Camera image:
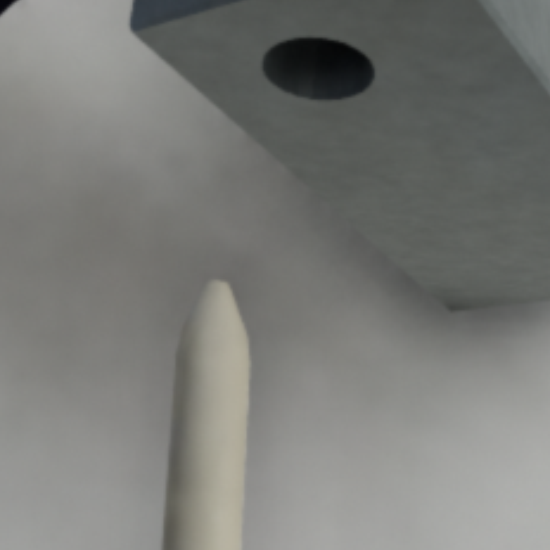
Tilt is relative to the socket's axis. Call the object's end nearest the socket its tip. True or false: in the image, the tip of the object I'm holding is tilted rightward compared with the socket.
False
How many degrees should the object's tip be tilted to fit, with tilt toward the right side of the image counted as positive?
5°
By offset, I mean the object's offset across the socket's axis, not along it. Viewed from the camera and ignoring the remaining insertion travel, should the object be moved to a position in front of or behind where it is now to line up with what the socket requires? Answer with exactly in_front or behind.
in_front
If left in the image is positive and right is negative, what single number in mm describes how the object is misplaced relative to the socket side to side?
+5.3 mm
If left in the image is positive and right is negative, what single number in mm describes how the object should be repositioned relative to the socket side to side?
-5.3 mm
